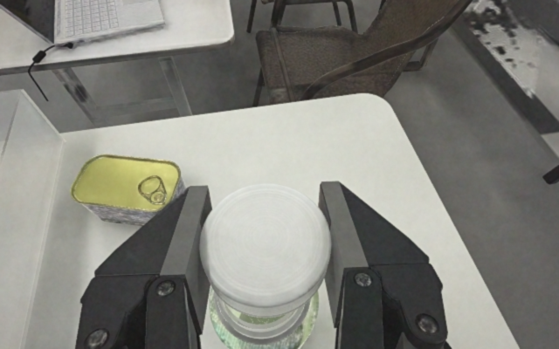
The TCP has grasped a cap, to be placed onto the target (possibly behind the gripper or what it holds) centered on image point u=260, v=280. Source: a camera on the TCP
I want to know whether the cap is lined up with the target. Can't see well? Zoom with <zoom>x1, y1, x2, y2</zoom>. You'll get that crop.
<zoom>150, 109, 390, 349</zoom>
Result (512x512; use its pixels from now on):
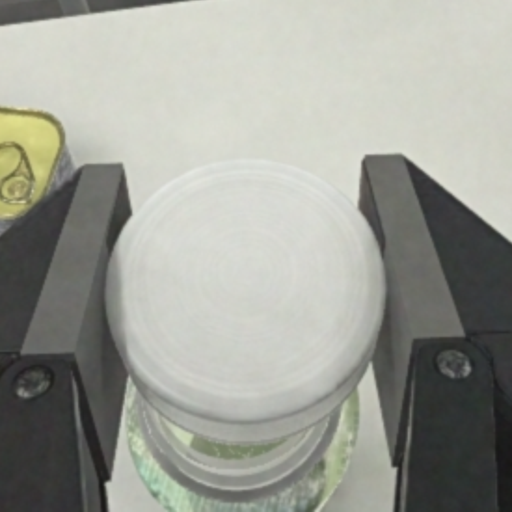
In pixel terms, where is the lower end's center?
(248, 304)
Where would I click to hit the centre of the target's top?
(235, 365)
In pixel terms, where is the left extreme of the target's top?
(141, 365)
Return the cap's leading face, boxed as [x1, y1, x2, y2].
[117, 192, 378, 445]
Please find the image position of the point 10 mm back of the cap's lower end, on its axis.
(246, 277)
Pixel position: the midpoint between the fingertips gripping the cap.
(247, 219)
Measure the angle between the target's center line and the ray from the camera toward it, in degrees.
14 degrees
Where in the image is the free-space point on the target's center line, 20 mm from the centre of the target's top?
(230, 335)
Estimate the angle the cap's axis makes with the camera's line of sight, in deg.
22 degrees
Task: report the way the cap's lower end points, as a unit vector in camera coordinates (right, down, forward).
[-0.01, 0.58, 0.81]
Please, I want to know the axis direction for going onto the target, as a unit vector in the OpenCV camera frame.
[0.00, 0.54, 0.84]
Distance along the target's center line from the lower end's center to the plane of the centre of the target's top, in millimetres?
Can't tell exactly when looking along the axis: roughly 27 to 41 mm. A side view would settle it.
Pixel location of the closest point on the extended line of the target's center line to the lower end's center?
(227, 318)
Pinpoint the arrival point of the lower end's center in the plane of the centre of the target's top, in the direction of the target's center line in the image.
(253, 353)
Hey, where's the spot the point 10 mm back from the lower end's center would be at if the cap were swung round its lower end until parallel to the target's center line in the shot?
(246, 281)
